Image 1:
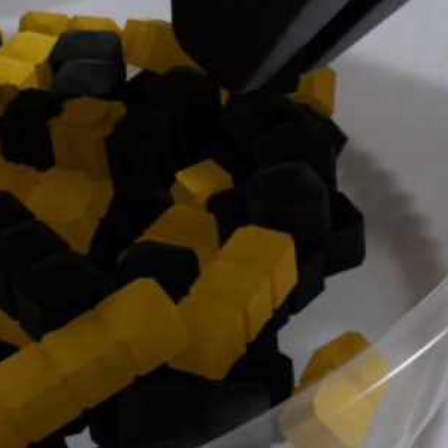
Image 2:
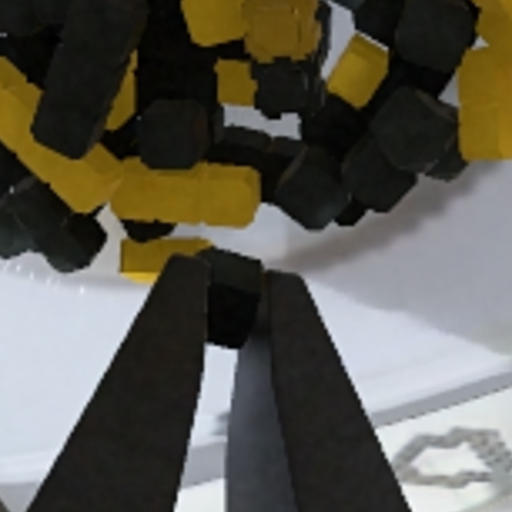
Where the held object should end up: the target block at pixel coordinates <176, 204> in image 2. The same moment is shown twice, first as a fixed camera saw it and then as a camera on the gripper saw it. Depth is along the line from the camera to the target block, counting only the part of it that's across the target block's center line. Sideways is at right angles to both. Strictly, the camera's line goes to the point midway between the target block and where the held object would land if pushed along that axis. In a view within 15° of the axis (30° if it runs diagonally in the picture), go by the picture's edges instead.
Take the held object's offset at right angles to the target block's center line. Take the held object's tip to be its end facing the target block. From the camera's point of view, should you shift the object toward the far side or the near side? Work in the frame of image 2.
The far side
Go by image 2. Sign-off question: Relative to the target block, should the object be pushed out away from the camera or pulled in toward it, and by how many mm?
Out away from the camera, 5 mm
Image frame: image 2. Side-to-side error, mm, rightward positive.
10 mm
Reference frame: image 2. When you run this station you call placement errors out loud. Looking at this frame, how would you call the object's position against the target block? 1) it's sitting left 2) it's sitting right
2
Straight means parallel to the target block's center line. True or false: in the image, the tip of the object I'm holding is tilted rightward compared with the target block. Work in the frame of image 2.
False
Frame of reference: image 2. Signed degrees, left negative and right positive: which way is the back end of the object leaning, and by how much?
+15°
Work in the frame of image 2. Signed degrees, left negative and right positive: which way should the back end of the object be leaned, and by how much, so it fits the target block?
-15°
